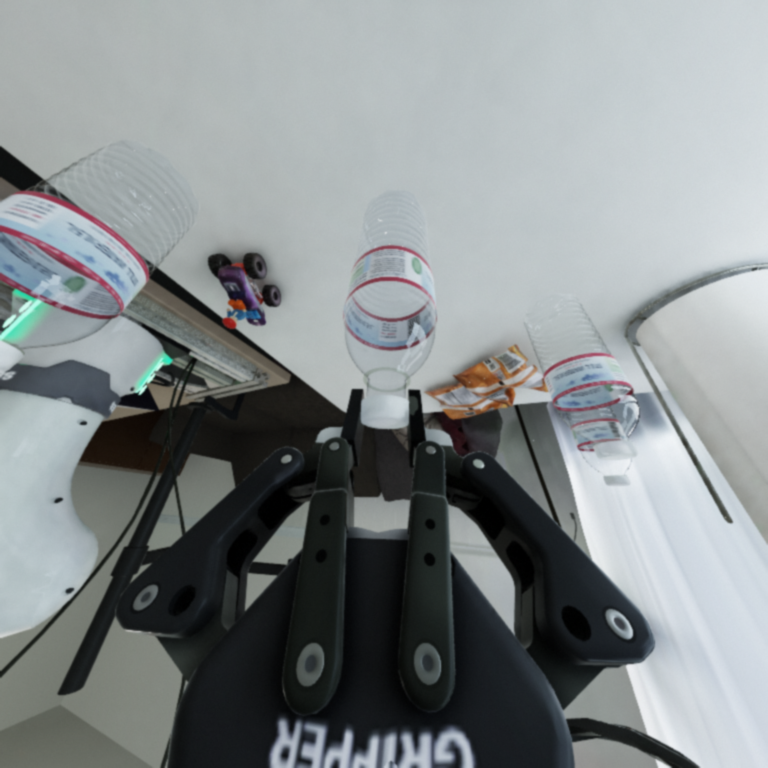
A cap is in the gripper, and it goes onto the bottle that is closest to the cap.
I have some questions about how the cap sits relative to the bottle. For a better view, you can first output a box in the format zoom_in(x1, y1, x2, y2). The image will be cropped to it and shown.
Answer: zoom_in(310, 350, 410, 450)
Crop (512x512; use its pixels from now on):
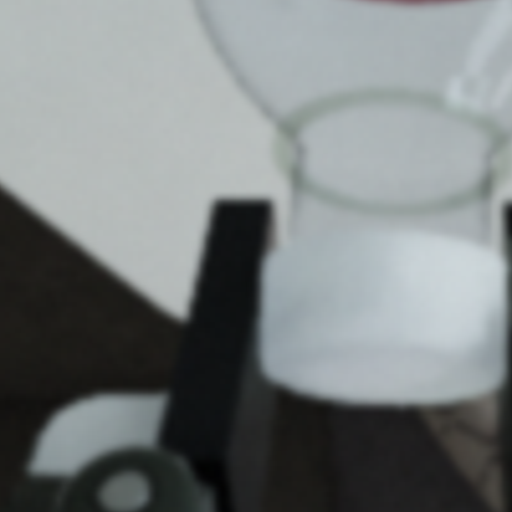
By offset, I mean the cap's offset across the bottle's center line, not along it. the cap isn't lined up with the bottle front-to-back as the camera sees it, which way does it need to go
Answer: forward, toward the camera
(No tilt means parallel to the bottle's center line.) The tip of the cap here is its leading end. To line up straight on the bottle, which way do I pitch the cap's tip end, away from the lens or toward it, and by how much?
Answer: Away from the lens, 5°
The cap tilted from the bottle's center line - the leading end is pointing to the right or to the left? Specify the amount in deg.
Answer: left, 1 degree
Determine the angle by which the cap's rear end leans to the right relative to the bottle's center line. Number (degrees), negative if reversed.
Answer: 1
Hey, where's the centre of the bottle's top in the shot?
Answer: (388, 239)
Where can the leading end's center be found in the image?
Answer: (387, 275)
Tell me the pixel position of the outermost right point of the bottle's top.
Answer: (491, 244)
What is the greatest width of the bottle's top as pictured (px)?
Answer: 203 px
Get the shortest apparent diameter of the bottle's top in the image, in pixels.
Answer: 91 px
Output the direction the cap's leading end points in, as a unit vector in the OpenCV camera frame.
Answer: [0.04, -0.91, 0.41]
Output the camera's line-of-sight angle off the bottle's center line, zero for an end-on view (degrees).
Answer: 64 degrees
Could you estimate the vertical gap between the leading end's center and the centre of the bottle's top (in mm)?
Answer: 3 mm
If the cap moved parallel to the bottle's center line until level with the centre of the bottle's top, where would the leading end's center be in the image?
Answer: (389, 248)
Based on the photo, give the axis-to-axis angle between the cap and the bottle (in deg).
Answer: 5 degrees
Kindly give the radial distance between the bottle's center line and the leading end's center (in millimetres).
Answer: 2 mm
